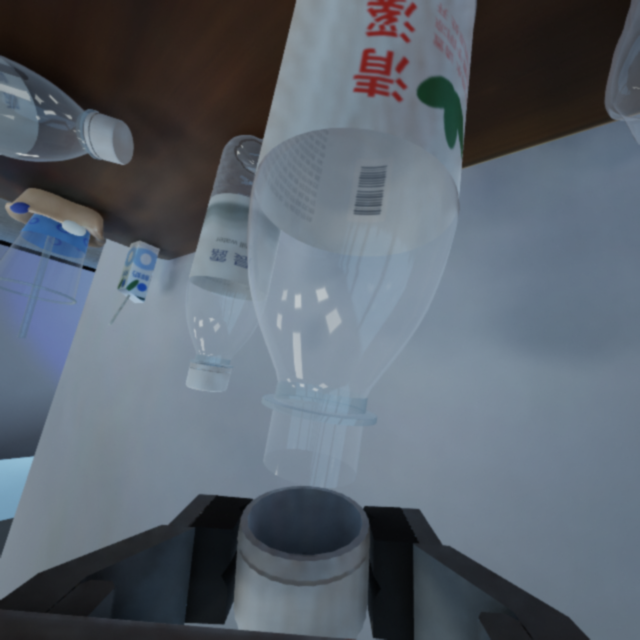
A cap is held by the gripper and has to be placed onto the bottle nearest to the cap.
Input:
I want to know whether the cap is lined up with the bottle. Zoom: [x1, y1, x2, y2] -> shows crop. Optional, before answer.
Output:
[200, 350, 480, 630]
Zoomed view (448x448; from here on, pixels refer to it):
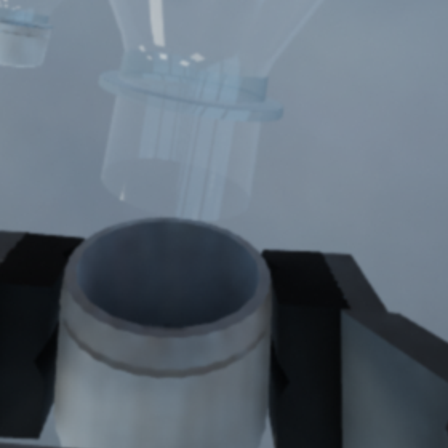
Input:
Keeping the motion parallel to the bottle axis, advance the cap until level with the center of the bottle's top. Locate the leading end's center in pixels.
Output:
[193, 108]
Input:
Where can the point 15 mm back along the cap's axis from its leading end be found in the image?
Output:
[162, 375]
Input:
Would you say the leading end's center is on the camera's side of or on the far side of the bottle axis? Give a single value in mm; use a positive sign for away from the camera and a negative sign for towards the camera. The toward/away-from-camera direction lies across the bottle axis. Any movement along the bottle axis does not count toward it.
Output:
-7.8
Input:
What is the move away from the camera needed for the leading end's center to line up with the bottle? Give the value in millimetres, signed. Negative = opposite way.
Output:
7.8
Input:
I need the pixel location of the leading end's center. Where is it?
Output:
[168, 263]
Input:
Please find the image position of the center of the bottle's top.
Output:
[189, 99]
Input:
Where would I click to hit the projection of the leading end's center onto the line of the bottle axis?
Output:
[167, 237]
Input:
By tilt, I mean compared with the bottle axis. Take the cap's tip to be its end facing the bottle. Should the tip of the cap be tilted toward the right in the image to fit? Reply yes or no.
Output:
yes
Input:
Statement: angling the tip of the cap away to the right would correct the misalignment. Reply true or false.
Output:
true
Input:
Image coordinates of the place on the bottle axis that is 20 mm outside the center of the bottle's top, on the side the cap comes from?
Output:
[170, 218]
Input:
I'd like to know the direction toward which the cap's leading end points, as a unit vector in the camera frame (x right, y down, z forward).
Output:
[0.05, -0.99, 0.16]
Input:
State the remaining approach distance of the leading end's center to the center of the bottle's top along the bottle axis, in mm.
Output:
23.0 mm
